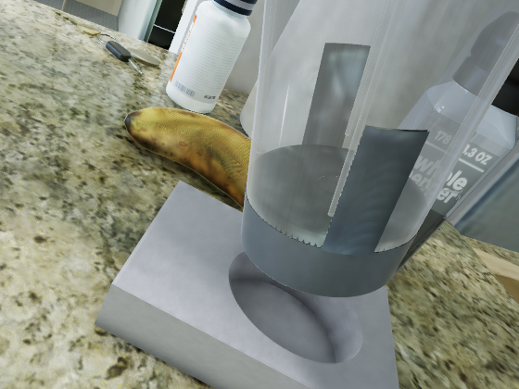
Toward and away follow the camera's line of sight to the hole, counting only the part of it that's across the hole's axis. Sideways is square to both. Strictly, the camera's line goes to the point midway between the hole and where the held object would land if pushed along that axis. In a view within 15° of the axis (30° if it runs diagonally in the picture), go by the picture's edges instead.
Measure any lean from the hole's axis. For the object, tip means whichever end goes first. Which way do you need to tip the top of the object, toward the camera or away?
away
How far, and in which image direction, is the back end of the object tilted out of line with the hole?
15° to the left
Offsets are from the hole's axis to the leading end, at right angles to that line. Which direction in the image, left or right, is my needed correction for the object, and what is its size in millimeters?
Right, 9 mm
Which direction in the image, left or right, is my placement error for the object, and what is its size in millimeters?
Left, 9 mm
